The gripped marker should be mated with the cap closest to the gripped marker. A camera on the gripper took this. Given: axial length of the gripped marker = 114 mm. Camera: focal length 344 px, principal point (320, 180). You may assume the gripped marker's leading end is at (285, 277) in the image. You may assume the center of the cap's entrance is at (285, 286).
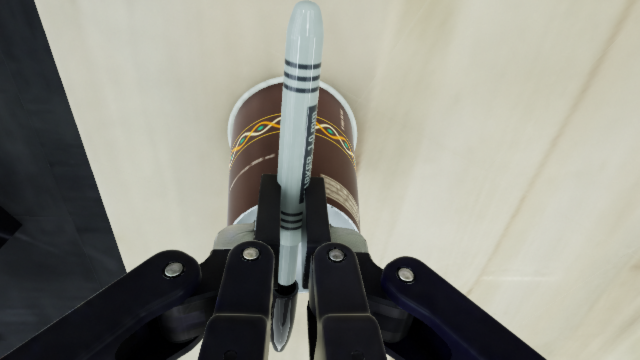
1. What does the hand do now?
Shift the gripped marker 1.9 mm toward the camera. Then slide it straight in.
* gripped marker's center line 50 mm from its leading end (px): (292, 190)
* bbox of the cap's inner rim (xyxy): [273, 277, 296, 295]
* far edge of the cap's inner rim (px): (285, 277)
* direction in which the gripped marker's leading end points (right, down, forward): [-0.11, 0.82, 0.56]
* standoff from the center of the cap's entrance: 3.8 mm
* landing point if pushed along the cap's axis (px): (285, 282)
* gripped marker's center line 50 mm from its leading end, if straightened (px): (294, 189)
